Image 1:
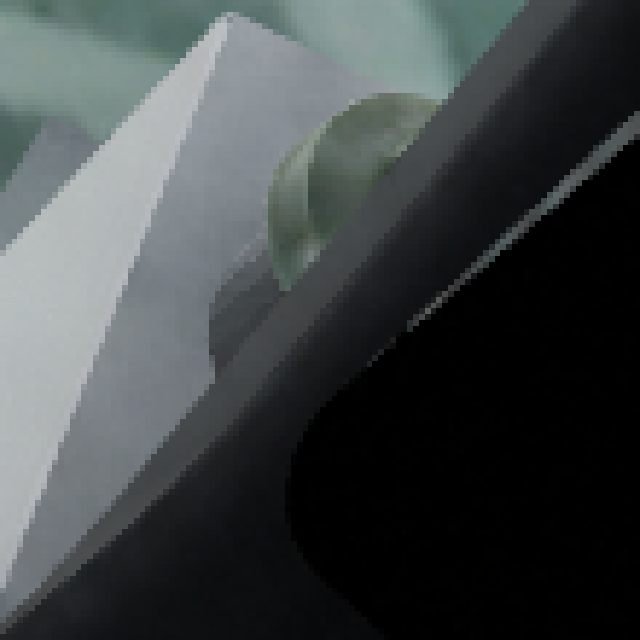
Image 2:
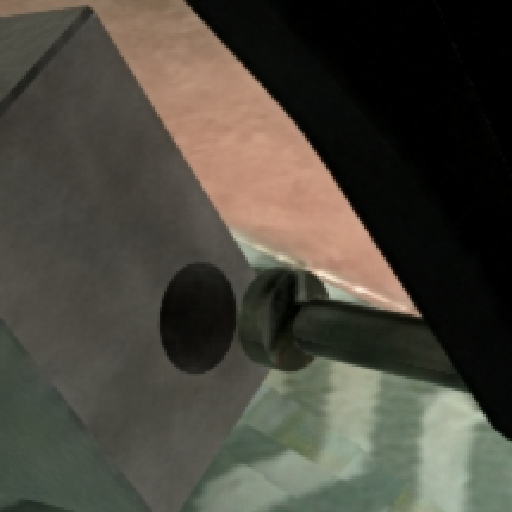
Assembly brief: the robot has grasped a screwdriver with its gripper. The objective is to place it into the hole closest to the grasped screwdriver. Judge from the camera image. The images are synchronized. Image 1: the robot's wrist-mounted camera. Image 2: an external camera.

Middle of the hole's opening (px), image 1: [341, 344]
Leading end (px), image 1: [370, 244]
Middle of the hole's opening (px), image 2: [199, 318]
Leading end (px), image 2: [267, 315]
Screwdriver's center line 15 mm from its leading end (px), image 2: [387, 341]
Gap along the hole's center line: 6.9 mm
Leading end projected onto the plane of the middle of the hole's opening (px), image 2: [215, 310]
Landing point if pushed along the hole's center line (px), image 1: [302, 298]

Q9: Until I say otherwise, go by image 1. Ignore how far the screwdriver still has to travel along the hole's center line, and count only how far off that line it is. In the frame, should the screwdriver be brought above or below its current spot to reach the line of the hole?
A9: Below

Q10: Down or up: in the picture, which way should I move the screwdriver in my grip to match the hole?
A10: down

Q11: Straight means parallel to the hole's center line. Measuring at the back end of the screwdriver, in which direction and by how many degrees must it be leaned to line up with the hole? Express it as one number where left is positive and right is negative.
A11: +5.9°
